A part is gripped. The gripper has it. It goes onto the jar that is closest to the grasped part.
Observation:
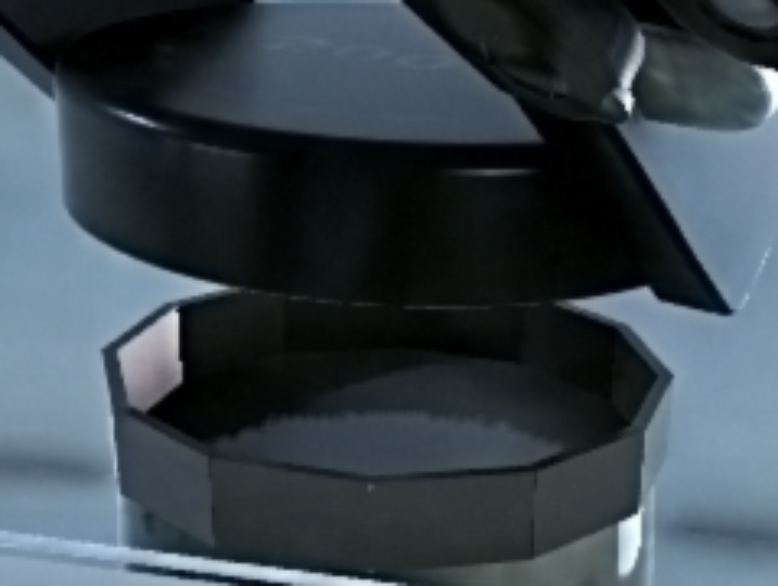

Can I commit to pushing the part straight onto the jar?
Not yet. Move the part 0.11 cm left and 0.17 cm closer to the camera. Then guide it straight on.
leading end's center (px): (405, 201)
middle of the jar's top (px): (391, 360)
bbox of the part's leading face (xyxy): [62, 120, 732, 310]
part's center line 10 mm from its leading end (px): (407, 85)
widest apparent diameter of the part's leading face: 671 px
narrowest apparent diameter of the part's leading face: 188 px
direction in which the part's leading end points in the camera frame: [-0.07, 0.86, 0.51]
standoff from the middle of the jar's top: 1.44 cm
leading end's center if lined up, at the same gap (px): (393, 206)
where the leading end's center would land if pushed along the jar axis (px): (403, 354)
